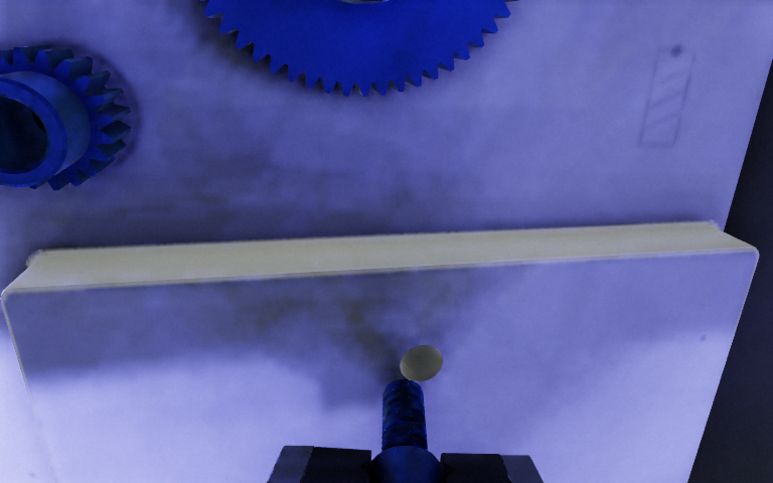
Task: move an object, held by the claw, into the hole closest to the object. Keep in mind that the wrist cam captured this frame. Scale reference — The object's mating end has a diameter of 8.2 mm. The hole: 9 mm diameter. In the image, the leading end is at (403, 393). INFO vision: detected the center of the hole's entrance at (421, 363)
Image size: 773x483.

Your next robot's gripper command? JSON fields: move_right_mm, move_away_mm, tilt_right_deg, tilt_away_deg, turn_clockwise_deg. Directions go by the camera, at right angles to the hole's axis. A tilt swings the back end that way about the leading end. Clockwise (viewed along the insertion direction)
{"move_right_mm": 5.6, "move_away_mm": -2.7, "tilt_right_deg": 11, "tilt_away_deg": 2, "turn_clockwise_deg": 0}
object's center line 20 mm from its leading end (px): (404, 472)
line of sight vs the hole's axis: 38.0°
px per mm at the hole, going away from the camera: 3.9
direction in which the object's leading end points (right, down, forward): [0.02, -0.40, 0.91]
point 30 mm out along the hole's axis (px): (464, 477)
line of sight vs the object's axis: 40.2°
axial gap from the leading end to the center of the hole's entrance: 3.6 mm
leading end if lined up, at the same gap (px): (425, 374)
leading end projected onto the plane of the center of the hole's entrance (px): (399, 382)
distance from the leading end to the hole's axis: 6.2 mm
